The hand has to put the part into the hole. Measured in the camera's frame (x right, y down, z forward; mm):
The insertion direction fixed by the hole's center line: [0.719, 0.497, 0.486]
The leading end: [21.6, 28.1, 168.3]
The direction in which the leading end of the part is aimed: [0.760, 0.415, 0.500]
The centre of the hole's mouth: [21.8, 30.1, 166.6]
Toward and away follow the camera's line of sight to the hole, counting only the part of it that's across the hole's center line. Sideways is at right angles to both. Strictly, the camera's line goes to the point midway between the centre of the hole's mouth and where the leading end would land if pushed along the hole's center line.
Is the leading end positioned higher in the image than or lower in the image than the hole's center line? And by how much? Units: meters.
0.002 m higher

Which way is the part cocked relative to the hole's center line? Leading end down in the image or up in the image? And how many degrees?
5.3° up

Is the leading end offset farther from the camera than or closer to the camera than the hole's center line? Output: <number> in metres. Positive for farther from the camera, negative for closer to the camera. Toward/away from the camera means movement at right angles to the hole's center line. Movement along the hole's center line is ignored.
0.002
